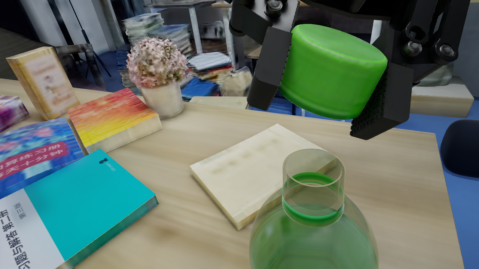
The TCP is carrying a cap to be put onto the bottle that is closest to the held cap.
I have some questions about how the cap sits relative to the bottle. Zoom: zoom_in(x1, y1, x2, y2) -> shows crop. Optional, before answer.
zoom_in(190, 10, 430, 250)
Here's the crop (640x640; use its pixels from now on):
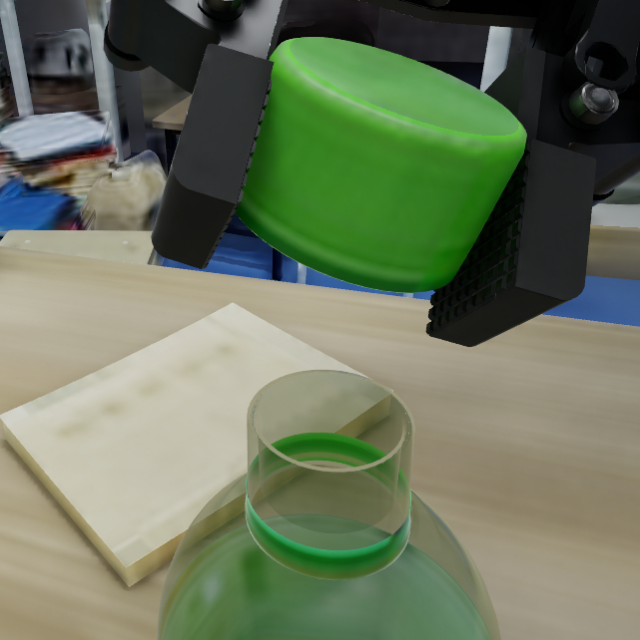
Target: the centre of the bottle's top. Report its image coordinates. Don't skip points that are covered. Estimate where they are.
[328, 418]
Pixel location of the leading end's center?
[339, 221]
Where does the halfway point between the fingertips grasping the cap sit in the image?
[348, 248]
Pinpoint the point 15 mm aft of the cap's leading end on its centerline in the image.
[394, 108]
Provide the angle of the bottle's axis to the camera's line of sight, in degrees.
49 degrees
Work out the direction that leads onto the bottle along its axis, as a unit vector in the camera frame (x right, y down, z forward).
[0.10, 0.83, 0.55]
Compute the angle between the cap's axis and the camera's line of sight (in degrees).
67 degrees
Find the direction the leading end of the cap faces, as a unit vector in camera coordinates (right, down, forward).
[-0.24, 0.76, 0.60]
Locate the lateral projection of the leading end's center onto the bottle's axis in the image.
[342, 216]
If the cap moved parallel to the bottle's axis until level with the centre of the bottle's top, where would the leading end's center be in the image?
[326, 425]
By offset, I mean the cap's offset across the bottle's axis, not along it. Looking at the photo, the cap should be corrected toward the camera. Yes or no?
No
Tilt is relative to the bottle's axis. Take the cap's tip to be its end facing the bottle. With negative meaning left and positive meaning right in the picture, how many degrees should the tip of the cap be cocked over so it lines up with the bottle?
20°
